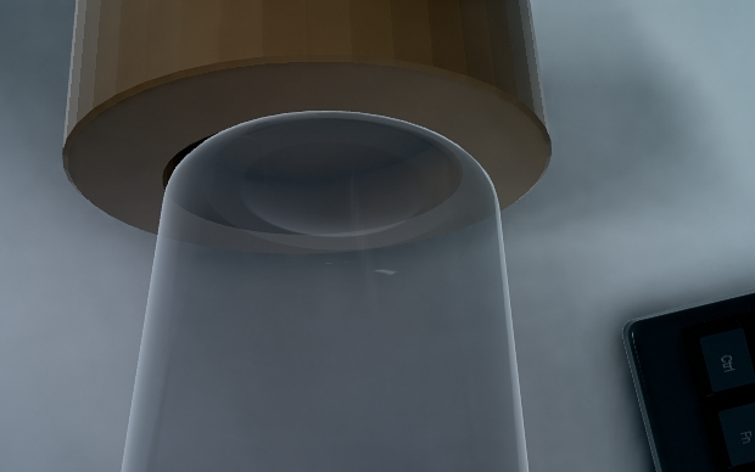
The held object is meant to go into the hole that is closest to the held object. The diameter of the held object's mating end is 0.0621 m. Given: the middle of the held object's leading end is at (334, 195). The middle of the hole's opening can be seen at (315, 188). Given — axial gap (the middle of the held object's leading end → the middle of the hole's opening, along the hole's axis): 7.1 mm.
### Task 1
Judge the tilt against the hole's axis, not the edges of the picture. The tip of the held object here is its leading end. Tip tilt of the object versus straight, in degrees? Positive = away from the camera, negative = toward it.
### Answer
+8°
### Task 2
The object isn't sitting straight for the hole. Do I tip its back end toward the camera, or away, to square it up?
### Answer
Away
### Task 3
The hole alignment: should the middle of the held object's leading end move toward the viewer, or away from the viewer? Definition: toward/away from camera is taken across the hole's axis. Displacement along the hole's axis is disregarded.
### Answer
Away
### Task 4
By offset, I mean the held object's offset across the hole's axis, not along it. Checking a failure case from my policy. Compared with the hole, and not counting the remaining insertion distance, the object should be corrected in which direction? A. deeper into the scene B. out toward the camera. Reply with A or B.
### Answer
A
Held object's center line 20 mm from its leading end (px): (332, 291)
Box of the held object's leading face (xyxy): [180, 103, 483, 257]
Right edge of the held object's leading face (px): (481, 197)
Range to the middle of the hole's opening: 14.5 cm
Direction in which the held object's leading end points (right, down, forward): [-0.01, -0.90, 0.44]
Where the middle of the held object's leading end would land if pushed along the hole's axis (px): (332, 161)
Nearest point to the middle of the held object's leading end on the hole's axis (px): (316, 219)
